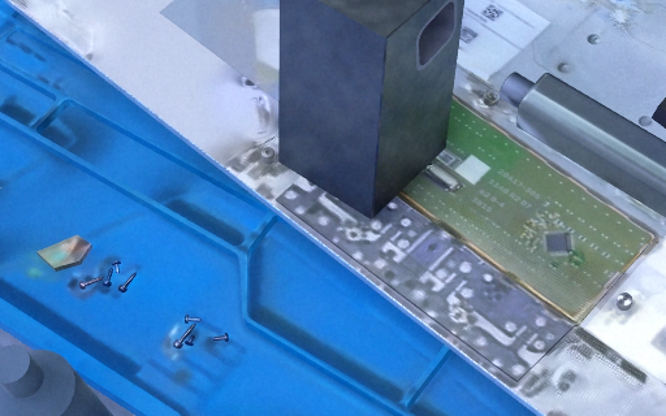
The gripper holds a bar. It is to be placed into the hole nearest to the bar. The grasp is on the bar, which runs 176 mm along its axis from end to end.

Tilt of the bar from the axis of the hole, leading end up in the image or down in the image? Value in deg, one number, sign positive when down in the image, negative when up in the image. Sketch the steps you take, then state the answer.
Leading end at (507, 84)
50 mm back along its center line: (640, 164)
If it were straight, that would be at (642, 160)
The difference has a component of 5.0 px down in the image
At about 3.3 px/mm, that's 5.0 / 3.3 = 1.5 mm
Its tail end leans asin(1.5 / 50) = 2° that way, so its leading end points up in the image
So: -2
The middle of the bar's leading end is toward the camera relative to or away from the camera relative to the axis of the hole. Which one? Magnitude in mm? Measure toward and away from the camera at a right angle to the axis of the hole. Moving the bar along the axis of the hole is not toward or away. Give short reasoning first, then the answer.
Leading end at (507, 84), hole at (436, 33)
Gap along the axis ≈ 26.3 mm
Pushed straight in, it lands at (440, 47)
Its miss has a component of 9.9 px away from the camera
Scale that way ≈ 1.18 px/mm
Offset = 9.9 / 1.18 = 8.4 mm
So: Away, 8.4 mm
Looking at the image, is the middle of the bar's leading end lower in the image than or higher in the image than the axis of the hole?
Lower
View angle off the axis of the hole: 67°
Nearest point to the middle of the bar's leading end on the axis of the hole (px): (504, 71)
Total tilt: 2°
